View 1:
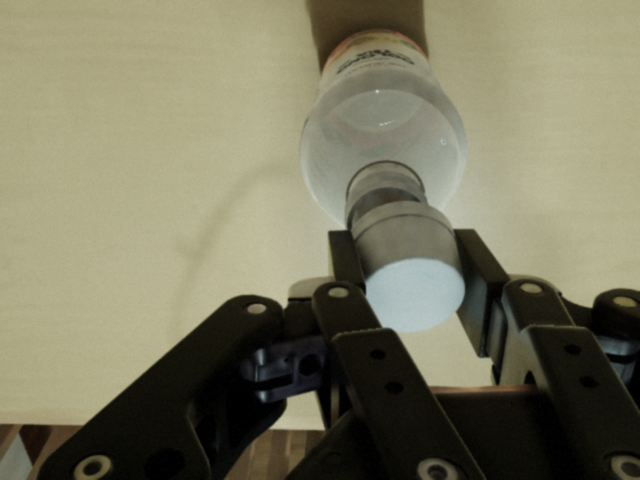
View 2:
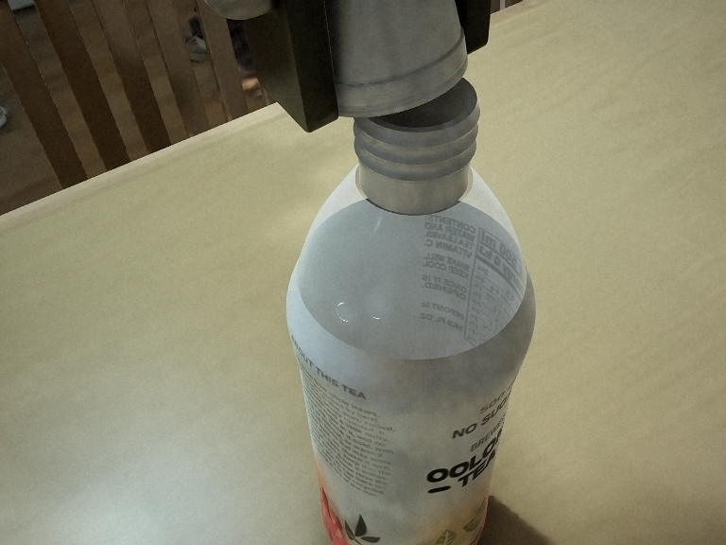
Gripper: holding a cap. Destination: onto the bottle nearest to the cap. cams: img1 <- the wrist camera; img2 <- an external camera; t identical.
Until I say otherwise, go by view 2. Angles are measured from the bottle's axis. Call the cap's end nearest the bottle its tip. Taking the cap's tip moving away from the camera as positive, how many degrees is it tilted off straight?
-6°
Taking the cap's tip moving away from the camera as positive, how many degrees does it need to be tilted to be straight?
6°
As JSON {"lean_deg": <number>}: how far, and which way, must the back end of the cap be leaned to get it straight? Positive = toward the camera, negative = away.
{"lean_deg": 6}
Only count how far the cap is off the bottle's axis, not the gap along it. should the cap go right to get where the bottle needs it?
yes
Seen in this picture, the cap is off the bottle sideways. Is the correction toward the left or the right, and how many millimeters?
Toward the right, 5.8 mm
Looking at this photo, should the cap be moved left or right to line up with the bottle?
It should be moved right.
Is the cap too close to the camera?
No.
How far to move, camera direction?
1.4 mm toward the camera.
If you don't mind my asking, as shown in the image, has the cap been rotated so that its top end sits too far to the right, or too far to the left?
Its top end sits 12° too far to the left.
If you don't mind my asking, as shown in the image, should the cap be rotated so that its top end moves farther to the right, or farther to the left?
Its top end should move 12° farther to the right.
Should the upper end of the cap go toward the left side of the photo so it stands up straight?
No
